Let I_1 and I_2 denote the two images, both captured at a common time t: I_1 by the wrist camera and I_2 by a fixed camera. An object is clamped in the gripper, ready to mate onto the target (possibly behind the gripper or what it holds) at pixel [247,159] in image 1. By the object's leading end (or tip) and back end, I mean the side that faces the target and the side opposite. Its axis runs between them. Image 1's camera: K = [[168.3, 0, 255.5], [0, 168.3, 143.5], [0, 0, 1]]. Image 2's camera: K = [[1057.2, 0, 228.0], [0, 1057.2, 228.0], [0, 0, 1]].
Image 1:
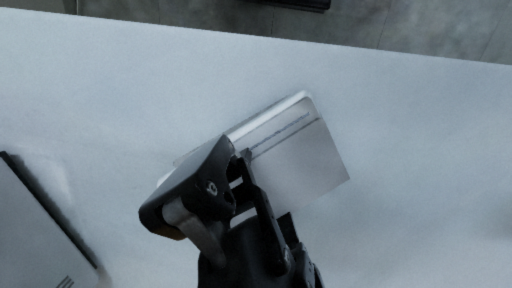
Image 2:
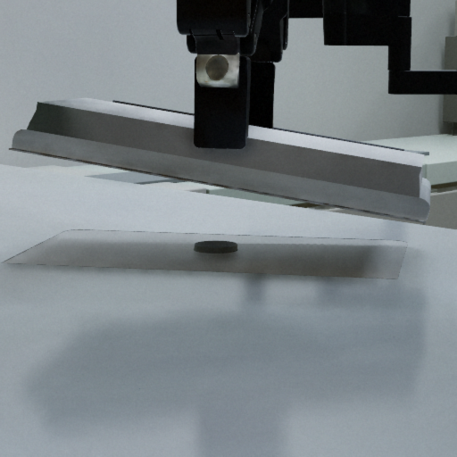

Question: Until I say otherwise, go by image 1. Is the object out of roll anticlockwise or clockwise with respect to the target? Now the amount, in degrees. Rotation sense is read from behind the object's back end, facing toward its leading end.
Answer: Anticlockwise, 1°
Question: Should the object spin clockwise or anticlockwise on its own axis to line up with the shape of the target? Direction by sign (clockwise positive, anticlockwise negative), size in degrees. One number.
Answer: 1
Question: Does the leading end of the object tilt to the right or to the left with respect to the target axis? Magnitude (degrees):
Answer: Left, 6°
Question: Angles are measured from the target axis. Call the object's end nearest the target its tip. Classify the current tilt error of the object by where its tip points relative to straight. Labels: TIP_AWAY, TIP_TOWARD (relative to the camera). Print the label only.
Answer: TIP_AWAY
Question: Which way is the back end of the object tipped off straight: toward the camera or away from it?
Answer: The back end is tipped toward the camera.
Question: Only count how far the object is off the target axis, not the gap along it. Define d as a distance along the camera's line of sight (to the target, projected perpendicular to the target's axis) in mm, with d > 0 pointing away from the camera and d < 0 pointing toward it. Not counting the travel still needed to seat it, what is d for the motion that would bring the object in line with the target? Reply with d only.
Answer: 2
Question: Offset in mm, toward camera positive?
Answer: 2 mm
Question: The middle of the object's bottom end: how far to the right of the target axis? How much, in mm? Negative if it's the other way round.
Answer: 10
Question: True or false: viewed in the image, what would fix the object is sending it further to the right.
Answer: False
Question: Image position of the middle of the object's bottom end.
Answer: (254, 173)
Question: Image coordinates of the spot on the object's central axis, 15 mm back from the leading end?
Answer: (256, 179)
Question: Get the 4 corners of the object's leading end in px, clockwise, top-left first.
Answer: (154, 181), (304, 86), (343, 166), (212, 245)
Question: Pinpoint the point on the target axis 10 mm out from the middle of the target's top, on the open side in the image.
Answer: (246, 163)
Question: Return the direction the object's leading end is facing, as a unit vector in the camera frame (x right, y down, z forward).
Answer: [-0.12, -0.25, 0.96]
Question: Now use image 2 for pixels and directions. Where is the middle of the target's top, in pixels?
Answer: (214, 251)
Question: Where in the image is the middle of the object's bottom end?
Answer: (232, 174)
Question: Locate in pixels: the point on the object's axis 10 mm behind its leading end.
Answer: (236, 152)
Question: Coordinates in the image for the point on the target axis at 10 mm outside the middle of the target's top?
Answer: (214, 230)
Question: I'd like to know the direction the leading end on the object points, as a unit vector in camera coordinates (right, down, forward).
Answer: [-0.15, 0.97, 0.17]
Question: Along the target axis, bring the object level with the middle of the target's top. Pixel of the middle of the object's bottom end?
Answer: (232, 253)
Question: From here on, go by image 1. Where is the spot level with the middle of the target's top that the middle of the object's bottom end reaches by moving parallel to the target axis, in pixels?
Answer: (254, 158)
